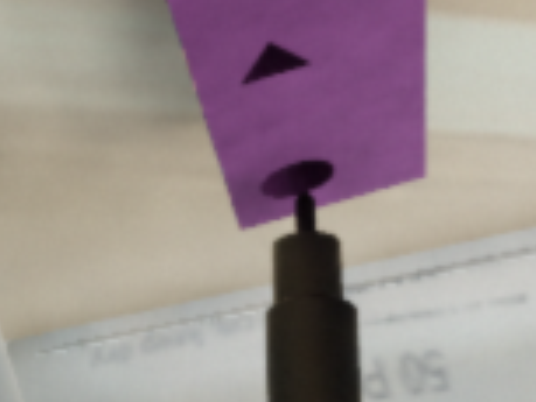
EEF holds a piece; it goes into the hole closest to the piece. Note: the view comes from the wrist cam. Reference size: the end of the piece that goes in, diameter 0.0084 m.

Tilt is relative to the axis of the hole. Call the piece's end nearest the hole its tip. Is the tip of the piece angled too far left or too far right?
Too far right
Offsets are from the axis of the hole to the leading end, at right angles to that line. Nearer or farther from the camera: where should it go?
farther
